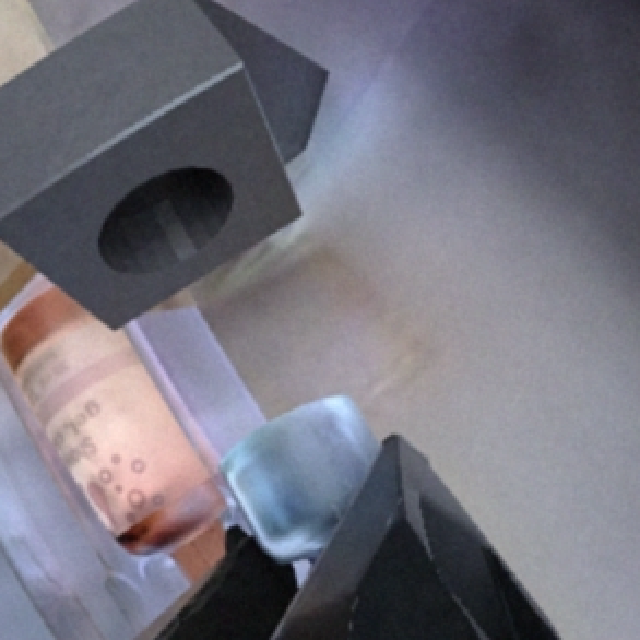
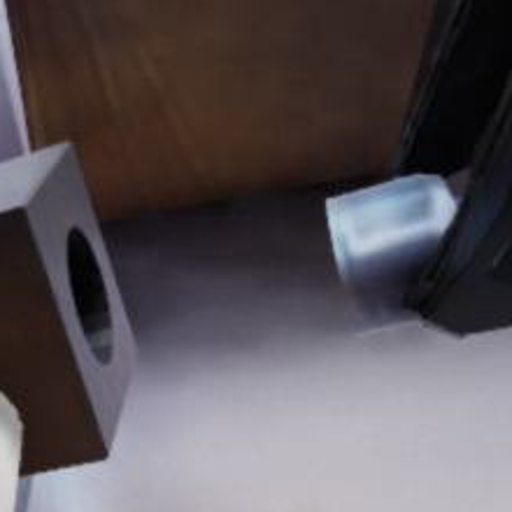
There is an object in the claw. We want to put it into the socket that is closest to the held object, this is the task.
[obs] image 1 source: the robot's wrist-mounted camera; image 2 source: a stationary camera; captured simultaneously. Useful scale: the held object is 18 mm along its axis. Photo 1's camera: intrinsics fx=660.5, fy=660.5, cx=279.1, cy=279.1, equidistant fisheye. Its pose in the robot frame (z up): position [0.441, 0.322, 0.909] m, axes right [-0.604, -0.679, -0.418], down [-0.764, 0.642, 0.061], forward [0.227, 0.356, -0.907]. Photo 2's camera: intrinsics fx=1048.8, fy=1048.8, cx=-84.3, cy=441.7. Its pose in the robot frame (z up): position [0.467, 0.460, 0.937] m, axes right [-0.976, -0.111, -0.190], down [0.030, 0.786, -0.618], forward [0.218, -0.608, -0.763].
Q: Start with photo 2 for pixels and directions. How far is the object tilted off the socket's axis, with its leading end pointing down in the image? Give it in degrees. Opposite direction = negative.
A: 0
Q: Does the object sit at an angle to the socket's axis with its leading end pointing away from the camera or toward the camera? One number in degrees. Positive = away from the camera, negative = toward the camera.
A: 1
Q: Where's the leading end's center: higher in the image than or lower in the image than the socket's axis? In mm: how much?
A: lower, 4.6 mm
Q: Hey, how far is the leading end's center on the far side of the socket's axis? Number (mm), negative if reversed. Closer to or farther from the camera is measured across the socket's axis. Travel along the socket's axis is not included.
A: 1.2
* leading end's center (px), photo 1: (286, 436)
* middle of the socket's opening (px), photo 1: (167, 224)
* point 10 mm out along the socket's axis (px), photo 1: (198, 282)
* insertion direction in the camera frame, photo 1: [-0.47, -0.75, 0.46]
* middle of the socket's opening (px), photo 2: (90, 296)
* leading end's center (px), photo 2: (340, 268)
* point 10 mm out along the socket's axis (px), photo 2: (165, 276)
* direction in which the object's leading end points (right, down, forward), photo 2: [-0.88, 0.20, 0.43]
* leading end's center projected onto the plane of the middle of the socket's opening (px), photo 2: (101, 328)
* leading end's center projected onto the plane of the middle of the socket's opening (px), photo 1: (178, 241)
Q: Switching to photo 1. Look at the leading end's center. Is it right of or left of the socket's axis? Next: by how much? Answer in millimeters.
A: right, 0.2 mm
